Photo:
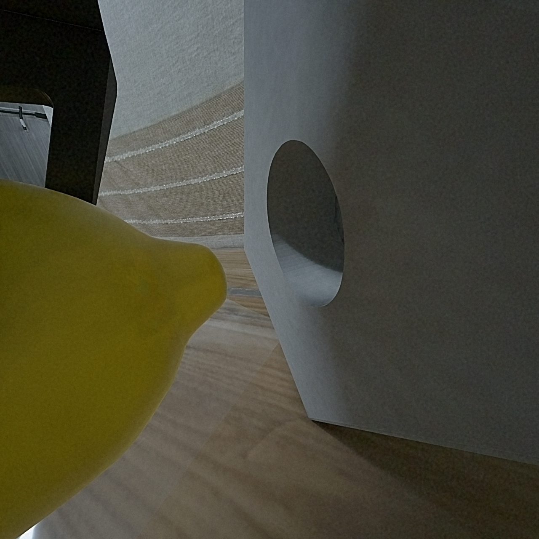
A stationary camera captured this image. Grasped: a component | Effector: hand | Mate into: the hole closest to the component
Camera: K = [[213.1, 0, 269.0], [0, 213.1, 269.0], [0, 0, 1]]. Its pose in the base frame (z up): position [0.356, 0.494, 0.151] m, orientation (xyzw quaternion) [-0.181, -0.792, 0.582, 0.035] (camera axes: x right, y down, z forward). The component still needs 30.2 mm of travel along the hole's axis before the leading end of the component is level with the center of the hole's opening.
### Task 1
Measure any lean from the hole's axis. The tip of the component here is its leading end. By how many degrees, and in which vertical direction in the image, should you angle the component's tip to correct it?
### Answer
4.1° down
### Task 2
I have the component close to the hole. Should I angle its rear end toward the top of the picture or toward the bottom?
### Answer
Top
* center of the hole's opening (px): (294, 231)
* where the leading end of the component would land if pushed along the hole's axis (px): (322, 247)
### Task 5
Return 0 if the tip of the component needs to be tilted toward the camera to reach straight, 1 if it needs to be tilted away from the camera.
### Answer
0
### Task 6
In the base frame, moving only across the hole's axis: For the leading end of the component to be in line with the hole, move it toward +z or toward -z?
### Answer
+z
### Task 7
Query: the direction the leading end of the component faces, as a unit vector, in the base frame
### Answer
[-0.98, -0.18, 0.03]
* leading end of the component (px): (222, 272)
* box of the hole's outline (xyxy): [266, 140, 344, 306]
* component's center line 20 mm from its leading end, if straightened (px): (140, 292)
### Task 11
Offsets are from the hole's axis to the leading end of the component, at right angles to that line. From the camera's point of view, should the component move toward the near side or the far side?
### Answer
Toward the far side.
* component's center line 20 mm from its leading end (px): (139, 300)
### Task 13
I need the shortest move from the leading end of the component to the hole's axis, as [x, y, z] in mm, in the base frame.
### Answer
[0.0, -18.5, 3.1]
